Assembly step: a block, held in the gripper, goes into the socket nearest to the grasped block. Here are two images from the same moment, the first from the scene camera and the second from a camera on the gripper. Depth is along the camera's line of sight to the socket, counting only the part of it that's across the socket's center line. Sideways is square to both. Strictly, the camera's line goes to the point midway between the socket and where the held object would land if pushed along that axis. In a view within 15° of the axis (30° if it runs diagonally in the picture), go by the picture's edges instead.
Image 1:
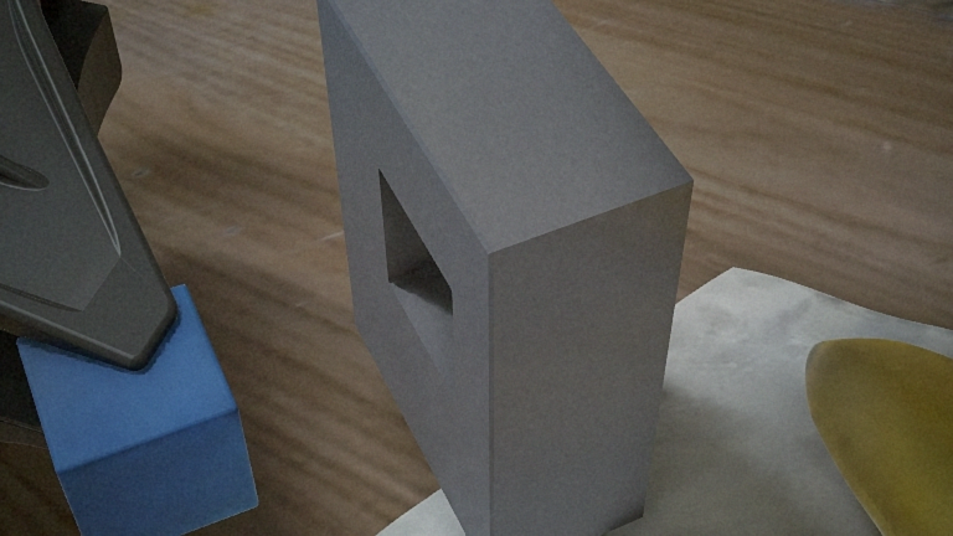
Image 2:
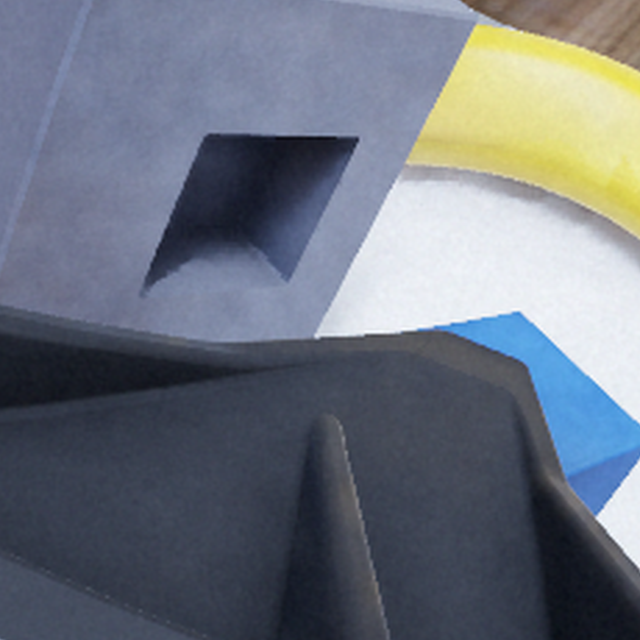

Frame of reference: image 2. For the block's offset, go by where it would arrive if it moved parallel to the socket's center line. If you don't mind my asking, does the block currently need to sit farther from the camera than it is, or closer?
closer
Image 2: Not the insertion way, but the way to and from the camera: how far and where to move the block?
6 mm closer to the camera
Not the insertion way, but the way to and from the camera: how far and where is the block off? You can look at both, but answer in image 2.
6 mm too far from the camera
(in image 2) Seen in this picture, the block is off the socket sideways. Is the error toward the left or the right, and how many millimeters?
Toward the right, 1 mm
